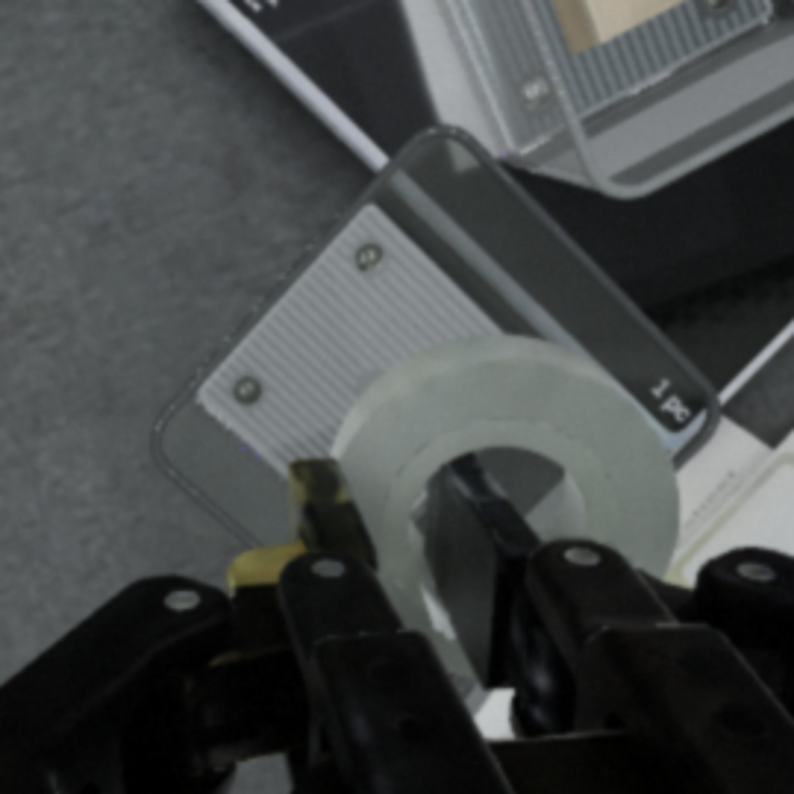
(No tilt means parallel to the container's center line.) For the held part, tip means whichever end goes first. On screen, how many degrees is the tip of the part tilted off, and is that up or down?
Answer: 6°, up

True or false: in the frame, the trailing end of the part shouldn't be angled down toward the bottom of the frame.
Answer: True

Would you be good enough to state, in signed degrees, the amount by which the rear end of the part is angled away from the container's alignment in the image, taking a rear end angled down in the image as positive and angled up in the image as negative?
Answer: +6°

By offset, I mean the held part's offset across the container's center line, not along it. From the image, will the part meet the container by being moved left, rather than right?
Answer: No

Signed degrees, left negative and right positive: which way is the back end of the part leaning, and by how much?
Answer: -11°
